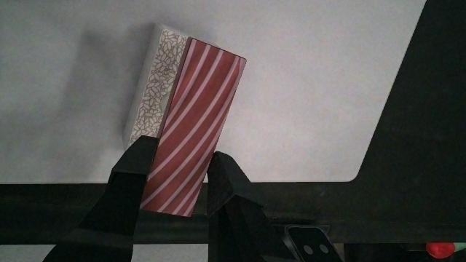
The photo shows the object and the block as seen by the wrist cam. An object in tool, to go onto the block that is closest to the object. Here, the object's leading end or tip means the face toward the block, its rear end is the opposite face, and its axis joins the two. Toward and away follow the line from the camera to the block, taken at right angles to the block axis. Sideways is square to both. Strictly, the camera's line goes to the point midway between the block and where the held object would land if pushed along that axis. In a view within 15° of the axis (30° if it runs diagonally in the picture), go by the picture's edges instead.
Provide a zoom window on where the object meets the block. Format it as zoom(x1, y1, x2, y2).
zoom(60, 12, 310, 262)
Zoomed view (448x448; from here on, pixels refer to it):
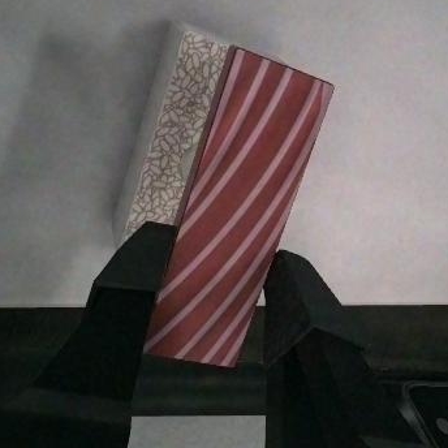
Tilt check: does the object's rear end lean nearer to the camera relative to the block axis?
yes
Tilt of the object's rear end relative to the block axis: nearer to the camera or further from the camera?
nearer
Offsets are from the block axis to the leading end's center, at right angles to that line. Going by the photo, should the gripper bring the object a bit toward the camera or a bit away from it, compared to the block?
A bit away from the camera, 1.8 mm.
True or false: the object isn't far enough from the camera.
True
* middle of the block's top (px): (206, 168)
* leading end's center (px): (229, 208)
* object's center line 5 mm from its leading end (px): (232, 214)
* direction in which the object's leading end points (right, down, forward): [-0.27, -0.31, 0.91]
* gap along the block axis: 32.1 mm
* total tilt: 9 degrees
